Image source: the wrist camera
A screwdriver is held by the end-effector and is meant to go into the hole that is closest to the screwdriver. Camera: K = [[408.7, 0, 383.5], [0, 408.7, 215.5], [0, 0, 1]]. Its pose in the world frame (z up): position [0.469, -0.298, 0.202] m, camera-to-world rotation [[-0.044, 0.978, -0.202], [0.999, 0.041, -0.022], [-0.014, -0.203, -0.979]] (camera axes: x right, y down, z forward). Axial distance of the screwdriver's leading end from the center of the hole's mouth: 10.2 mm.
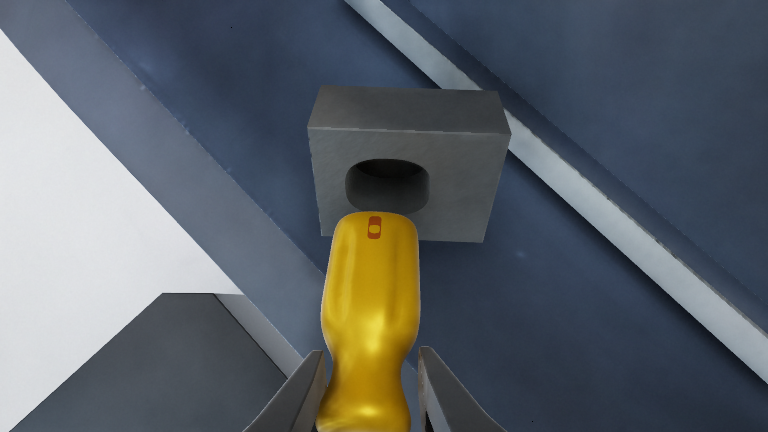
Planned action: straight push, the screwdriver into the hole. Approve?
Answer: No. Tilt the screwdriver's rear end 3° to the near side, pivoting on its leading end. Shift the screwdriver 0.27 cm right and 0.94 cm to the near side. Then slide it straight in.
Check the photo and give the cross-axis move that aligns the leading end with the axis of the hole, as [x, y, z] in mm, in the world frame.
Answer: [-5.3, 3.0, 7.6]
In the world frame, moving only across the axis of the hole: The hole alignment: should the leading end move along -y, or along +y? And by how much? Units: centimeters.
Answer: +y, 0.30 cm
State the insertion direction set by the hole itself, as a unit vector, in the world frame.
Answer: [-0.82, 0.00, -0.57]
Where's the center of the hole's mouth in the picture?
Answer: (387, 188)
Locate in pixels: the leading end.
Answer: (376, 230)
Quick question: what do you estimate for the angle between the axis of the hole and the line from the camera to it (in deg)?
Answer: 40°
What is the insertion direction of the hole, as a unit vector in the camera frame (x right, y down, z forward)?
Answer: [0.04, -0.69, 0.72]
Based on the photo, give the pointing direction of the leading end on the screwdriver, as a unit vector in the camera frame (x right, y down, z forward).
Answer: [0.04, -0.73, 0.68]
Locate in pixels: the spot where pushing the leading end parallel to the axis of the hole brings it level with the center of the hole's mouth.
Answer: (378, 208)
